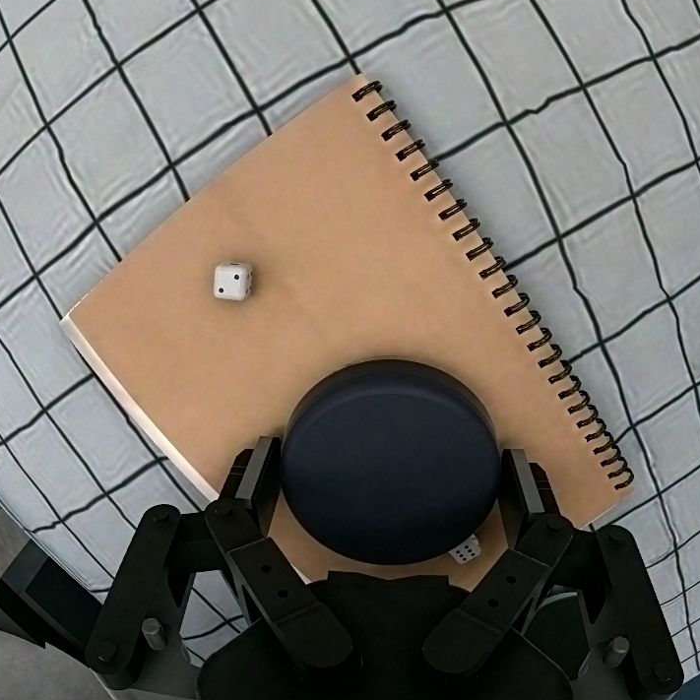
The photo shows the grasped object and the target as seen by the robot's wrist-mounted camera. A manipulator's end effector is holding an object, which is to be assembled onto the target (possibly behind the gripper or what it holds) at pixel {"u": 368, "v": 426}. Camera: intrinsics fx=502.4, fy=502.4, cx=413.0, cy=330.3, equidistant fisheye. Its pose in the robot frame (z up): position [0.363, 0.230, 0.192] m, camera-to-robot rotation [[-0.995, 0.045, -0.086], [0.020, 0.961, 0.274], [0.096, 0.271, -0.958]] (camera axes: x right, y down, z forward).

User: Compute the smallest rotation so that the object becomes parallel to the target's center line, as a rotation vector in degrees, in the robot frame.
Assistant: [0, -4, 0]
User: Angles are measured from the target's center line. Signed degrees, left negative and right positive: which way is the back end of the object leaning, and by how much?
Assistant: -3.5°
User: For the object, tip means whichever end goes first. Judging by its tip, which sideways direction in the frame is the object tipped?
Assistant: Right
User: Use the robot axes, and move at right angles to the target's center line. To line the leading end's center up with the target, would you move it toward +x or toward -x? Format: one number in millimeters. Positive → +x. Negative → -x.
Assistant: +7.5
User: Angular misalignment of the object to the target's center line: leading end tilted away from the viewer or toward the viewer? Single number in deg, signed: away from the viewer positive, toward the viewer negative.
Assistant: +0.4
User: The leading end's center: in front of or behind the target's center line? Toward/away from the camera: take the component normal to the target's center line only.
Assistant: behind
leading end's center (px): (390, 461)
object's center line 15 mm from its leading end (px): (390, 483)
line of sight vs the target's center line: 26.6°
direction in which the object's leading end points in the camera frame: [-0.03, -0.27, 0.96]
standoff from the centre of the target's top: 7.3 mm
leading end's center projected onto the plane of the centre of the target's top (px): (389, 452)
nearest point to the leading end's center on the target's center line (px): (368, 435)
